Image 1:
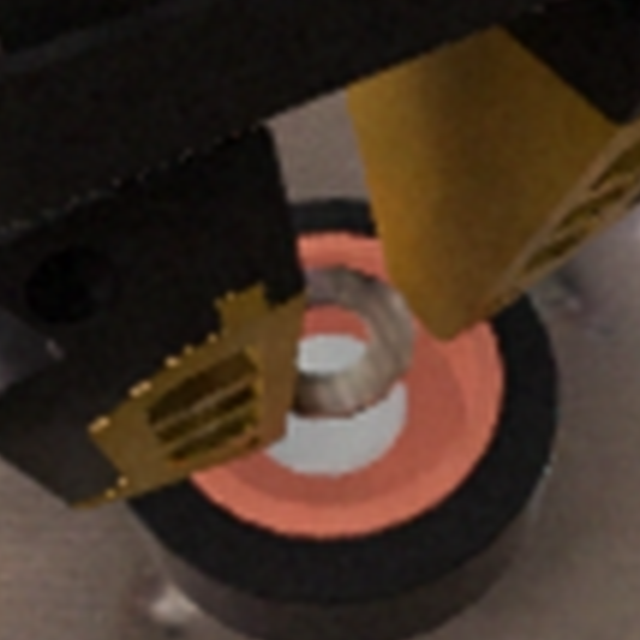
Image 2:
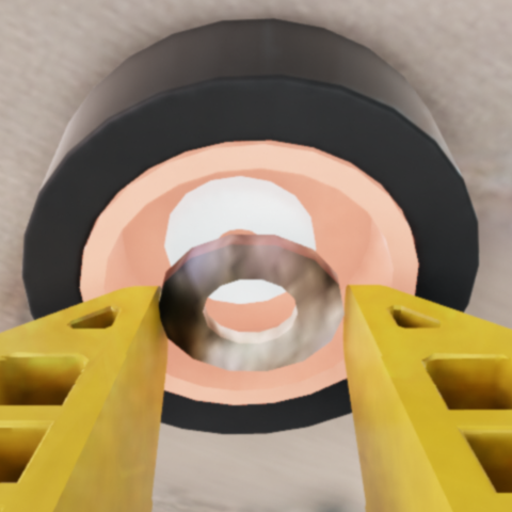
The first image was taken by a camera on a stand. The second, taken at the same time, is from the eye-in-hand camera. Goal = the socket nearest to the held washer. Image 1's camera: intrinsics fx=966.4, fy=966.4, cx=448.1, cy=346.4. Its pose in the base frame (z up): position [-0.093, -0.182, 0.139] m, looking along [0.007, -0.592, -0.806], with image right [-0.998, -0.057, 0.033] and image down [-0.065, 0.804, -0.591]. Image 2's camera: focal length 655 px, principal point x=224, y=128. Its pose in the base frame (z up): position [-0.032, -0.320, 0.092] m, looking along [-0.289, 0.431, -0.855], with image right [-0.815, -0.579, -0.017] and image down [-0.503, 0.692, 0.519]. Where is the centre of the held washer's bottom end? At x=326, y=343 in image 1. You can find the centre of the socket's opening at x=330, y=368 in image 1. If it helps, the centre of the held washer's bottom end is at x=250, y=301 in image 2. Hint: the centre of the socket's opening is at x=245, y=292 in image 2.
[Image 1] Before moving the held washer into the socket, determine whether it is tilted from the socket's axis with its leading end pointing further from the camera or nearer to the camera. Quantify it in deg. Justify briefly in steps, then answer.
Leading end at x=326, y=343
10 mm back along its center line: x=321, y=301
If it were straight, that would be at x=321, y=300
The difference has a component of 1.4 px nearer to the camera
At about 5.65 px/mm, that's 1.4 / 5.65 = 0.2 mm
Its tail end leans asin(0.2 / 10) = 1° that way, so its leading end points further from the camera
Answer: further, 1°

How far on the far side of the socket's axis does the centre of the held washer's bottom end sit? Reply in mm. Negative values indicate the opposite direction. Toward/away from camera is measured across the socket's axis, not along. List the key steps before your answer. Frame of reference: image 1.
Image 1: leading end at x=326, y=343, socket at x=330, y=368
Image 2: leading end at x=250, y=301, socket at x=245, y=292
Let g be the gap along the axis, d the offset away from image 1's camera, and s the offset to the right in image 1
s ≈ -0.2 mm
In image 1 it looks 3.7 mm out along the axis: 0.58 g + 0.82 d = 3.7
In image 2 it looks 1.3 mm out along the axis: 0.71 g - 0.64 d + 0.29 s = 1.3
Solving: g = 3.7 mm, d = 1.9 mm
Answer: +1.9

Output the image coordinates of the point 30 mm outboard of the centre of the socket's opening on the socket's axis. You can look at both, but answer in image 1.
x=314, y=228

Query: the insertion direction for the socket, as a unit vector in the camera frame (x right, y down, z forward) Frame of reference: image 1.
[-0.03, 0.59, 0.81]

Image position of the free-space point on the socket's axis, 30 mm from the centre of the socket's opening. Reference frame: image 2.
x=248, y=491

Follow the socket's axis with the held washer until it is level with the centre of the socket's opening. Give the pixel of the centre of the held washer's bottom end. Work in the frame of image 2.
x=249, y=283

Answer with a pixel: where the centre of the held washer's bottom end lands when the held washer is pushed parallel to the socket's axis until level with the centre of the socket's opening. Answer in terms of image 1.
x=327, y=357
